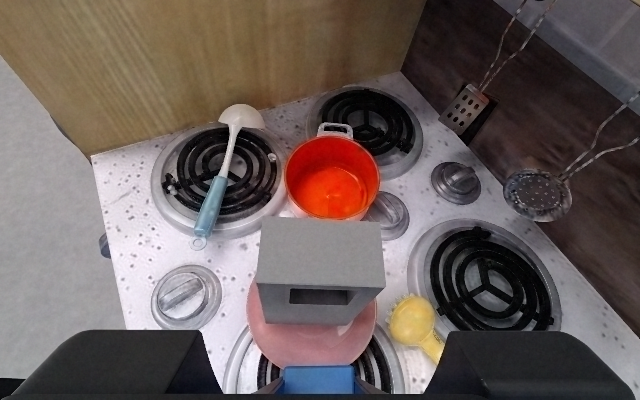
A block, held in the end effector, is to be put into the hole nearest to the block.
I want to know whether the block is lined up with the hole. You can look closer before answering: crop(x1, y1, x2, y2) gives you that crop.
crop(240, 230, 410, 400)
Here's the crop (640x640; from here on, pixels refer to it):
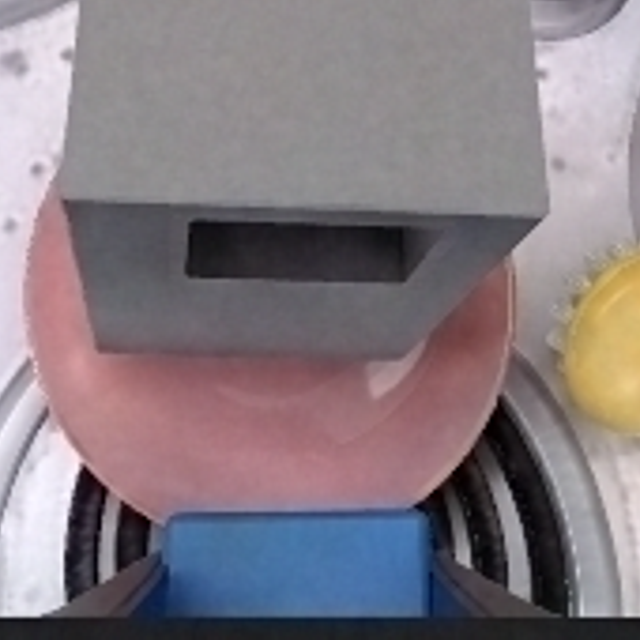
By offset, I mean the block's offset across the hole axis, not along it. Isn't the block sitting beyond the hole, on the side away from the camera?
No
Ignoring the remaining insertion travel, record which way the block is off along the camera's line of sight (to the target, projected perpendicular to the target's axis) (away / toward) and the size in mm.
Toward, 3.6 mm
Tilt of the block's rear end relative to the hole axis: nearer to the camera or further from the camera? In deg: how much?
9.3 deg nearer
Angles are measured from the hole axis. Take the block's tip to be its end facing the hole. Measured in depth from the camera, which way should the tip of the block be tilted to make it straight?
Toward the camera
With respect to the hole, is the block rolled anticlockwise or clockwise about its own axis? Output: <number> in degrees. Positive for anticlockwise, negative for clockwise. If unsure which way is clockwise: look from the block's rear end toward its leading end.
12.2
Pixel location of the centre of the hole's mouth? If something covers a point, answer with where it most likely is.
(306, 254)
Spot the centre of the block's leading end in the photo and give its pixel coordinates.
(307, 537)
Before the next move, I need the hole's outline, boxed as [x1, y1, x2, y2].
[184, 219, 446, 284]
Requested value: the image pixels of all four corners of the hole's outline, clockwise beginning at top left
(189, 219), (446, 228), (403, 284), (184, 277)
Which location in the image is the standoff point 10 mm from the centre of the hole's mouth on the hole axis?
(305, 329)
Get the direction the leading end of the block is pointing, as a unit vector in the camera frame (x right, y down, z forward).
[0.01, -0.77, 0.64]
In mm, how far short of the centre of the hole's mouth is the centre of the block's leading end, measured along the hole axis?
35.0 mm
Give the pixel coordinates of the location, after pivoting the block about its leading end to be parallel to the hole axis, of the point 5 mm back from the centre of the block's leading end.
(307, 584)
